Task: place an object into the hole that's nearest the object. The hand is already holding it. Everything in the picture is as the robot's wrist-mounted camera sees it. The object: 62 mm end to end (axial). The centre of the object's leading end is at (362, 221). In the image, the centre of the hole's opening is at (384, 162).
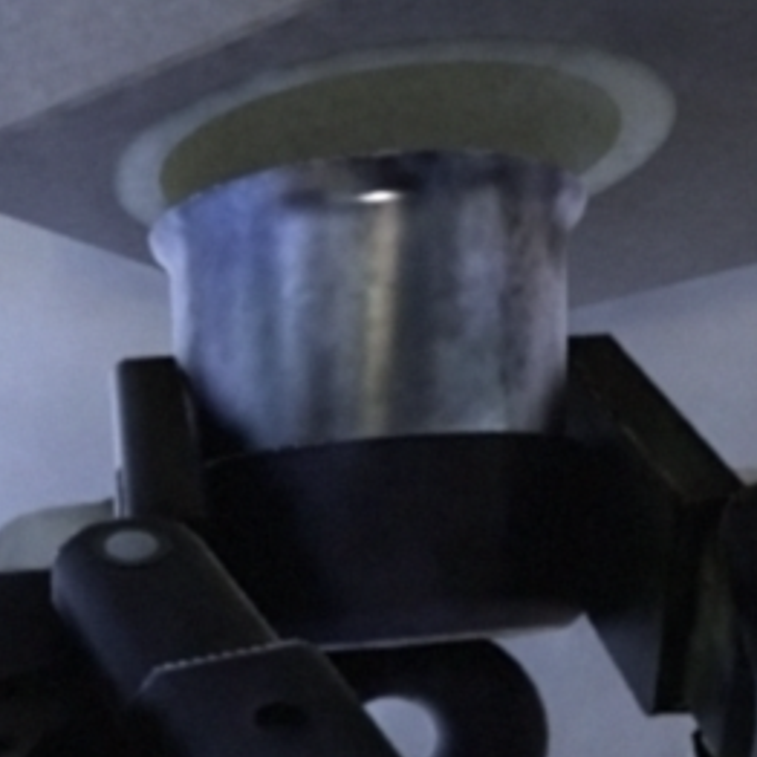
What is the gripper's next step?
Swing the object's back end 3° nearer to the camera, pivoting on its leading end. Shift the object 2.5 mm to the right and 6.2 mm nearer to the camera. Then push it straight in.
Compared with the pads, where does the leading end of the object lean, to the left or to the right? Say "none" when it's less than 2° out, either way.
none
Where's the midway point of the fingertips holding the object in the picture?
(356, 431)
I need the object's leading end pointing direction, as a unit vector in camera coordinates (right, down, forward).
[-0.03, -0.98, 0.17]
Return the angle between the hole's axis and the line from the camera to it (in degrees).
68
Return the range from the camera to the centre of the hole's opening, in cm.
16.6 cm
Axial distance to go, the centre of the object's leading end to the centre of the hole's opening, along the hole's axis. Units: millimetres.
3.5 mm
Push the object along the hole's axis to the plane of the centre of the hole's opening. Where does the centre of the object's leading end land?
(360, 188)
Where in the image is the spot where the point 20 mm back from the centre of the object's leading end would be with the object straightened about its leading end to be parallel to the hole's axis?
(376, 417)
